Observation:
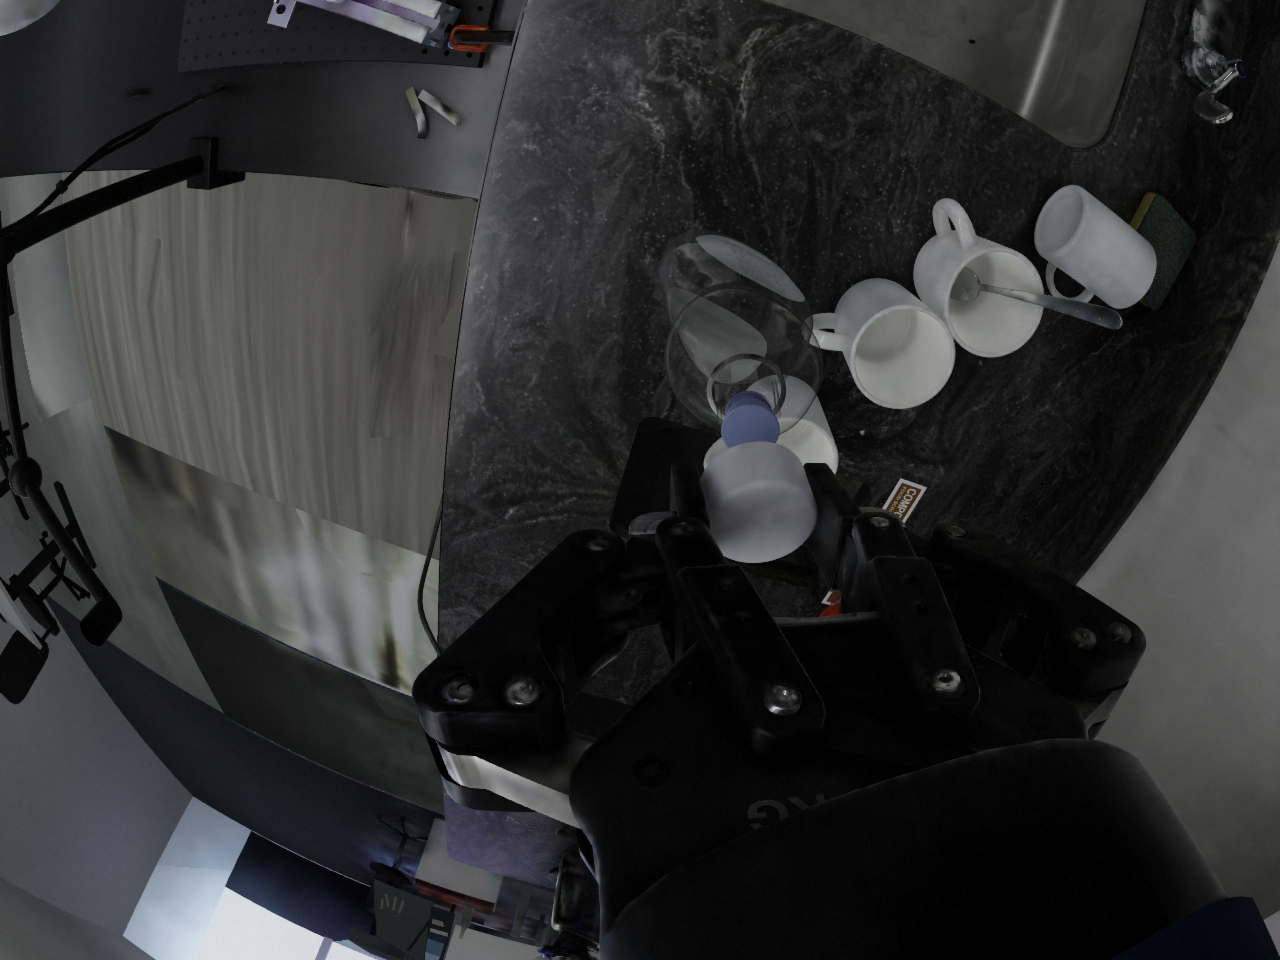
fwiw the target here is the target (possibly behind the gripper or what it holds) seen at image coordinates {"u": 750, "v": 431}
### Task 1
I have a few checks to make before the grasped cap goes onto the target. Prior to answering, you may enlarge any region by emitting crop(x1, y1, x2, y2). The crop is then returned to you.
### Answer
crop(660, 330, 890, 560)
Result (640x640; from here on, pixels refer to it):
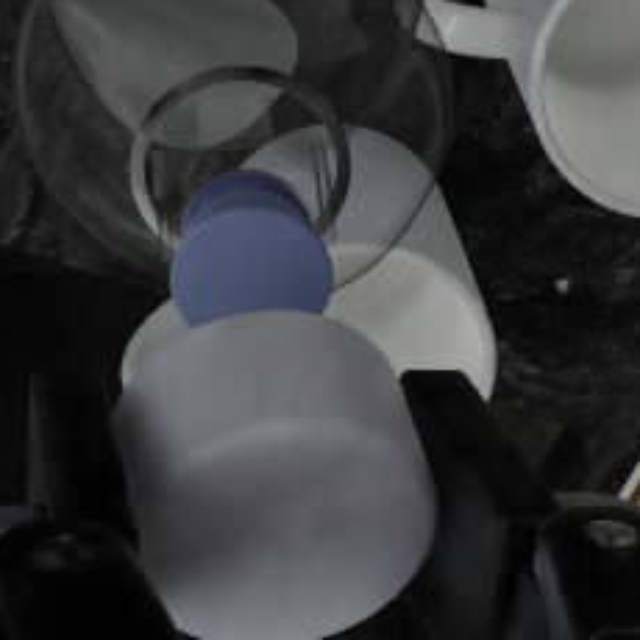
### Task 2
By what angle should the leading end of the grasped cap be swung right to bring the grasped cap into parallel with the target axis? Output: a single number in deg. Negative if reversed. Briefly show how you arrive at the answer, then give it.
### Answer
Leading end at [257, 430]
10 mm back along its center line: [273, 494]
If it were straight, that would be at [259, 486]
The difference has a component of 13.4 px right
At about 9.84 px/mm, that's 13.4 / 9.84 = 1.4 mm
Its tail end leans asin(1.4 / 10) = 8° that way, so its leading end points left
=> 8
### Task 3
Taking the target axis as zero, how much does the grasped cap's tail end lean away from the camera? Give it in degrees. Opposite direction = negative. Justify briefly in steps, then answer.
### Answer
If it were straight, the grasped cap would be seen about 34° from end-on
It's seen about 42° from end-on
Its tail end leans 42 - 34 = 8° away from the camera, so its leading end points toward the camera
=> 8
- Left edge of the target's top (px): [168, 288]
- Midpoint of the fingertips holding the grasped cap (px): [255, 448]
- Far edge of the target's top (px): [256, 354]
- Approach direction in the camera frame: [0.13, -0.55, 0.82]
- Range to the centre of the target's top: 20.1 cm
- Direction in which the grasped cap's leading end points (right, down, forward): [-0.02, -0.64, 0.77]
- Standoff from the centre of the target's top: 35.5 mm
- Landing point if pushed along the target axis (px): [247, 270]
